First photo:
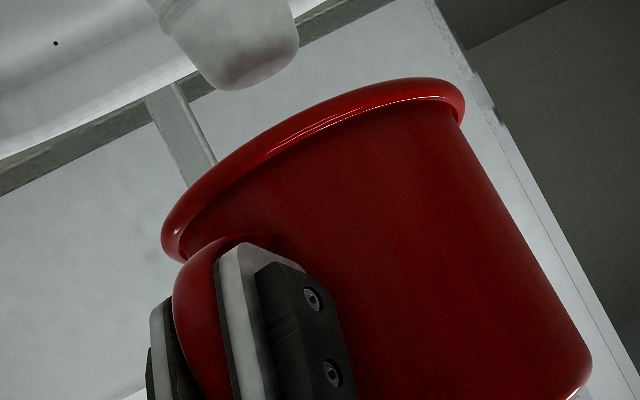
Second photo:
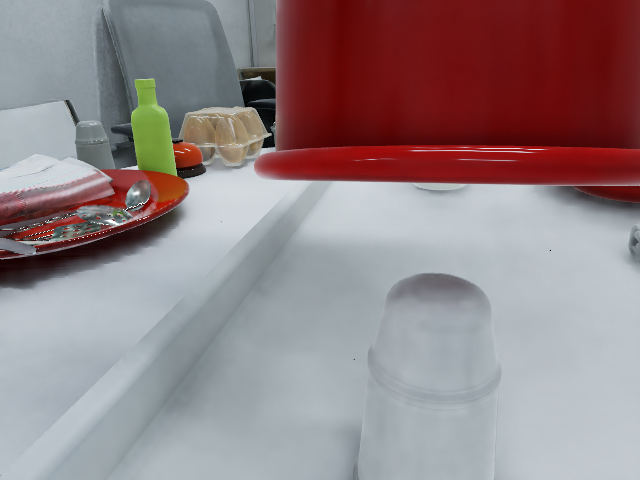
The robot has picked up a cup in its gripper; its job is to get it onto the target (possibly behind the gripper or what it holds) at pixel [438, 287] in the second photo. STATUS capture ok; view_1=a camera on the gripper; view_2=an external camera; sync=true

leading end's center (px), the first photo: (311, 172)
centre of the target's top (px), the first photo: (261, 73)
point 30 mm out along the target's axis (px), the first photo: (310, 169)
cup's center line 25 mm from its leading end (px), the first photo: (352, 250)
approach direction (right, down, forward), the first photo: [-0.46, -0.89, 0.05]
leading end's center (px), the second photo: (446, 180)
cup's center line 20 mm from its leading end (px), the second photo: (449, 94)
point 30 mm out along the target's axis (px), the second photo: (445, 179)
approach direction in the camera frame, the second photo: [0.03, 0.93, 0.36]
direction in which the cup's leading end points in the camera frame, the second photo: [-0.01, 0.99, 0.15]
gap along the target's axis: 30.7 mm
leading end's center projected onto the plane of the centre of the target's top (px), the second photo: (438, 293)
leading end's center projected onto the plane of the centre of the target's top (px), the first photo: (262, 76)
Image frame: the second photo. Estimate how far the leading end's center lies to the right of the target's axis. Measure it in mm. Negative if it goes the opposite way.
+0.2
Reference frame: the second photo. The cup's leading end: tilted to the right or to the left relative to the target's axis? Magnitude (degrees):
1° right
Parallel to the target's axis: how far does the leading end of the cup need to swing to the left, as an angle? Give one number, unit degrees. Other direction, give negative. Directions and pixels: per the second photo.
+1
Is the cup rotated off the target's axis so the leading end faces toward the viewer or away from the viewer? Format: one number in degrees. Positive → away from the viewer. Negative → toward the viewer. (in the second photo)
-13
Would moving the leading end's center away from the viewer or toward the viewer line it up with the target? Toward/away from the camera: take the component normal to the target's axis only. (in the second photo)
away
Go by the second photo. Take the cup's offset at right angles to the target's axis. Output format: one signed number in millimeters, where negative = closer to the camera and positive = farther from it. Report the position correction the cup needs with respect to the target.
3.5
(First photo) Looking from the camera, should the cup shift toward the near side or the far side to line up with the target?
Near side
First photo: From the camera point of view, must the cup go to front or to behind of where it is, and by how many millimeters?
To front, 3.5 mm
